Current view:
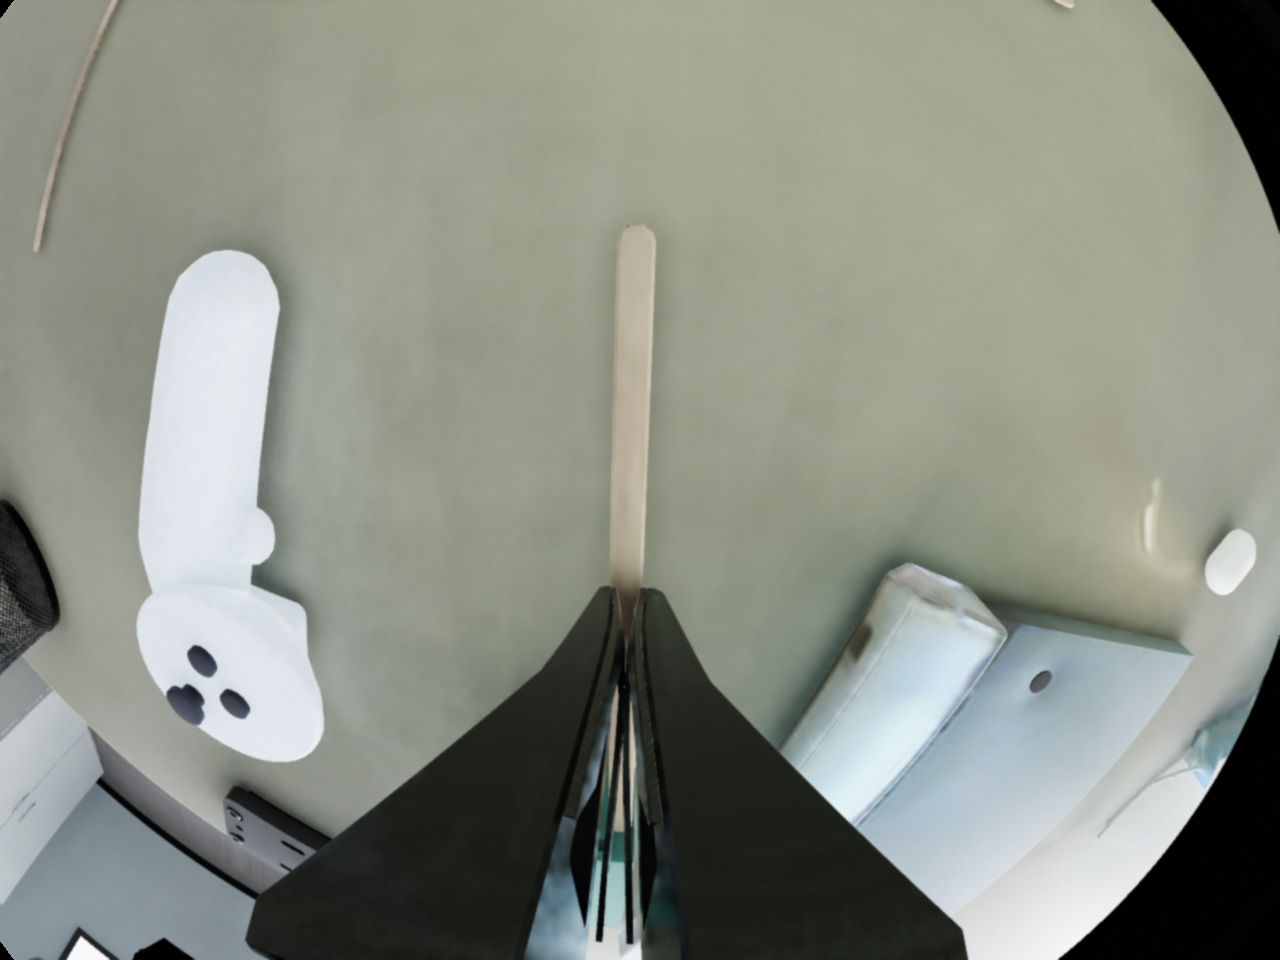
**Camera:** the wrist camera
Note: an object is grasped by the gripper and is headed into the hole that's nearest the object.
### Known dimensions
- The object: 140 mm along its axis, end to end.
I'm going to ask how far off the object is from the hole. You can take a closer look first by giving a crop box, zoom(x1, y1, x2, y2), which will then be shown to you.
zoom(530, 760, 670, 900)
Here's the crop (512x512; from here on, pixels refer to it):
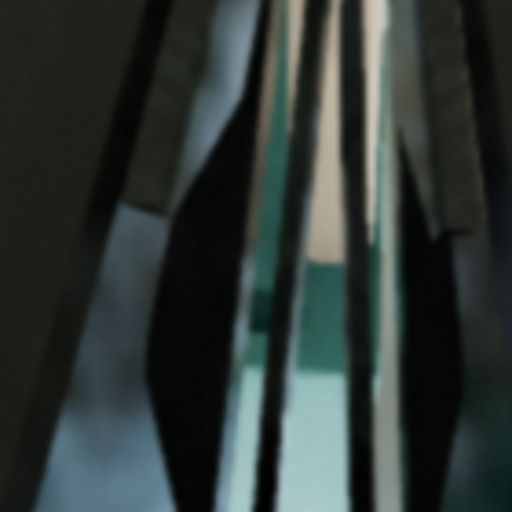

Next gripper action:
Tilt the object's back end 4° right, pivoting on its leading end. Move the object 5 mm left and 5 mm to the near side. Then guide it straight in.

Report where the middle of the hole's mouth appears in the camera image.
(254, 311)

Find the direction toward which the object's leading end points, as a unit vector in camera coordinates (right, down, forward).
[-0.03, 0.95, 0.32]

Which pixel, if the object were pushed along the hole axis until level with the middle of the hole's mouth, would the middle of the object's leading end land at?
(328, 270)
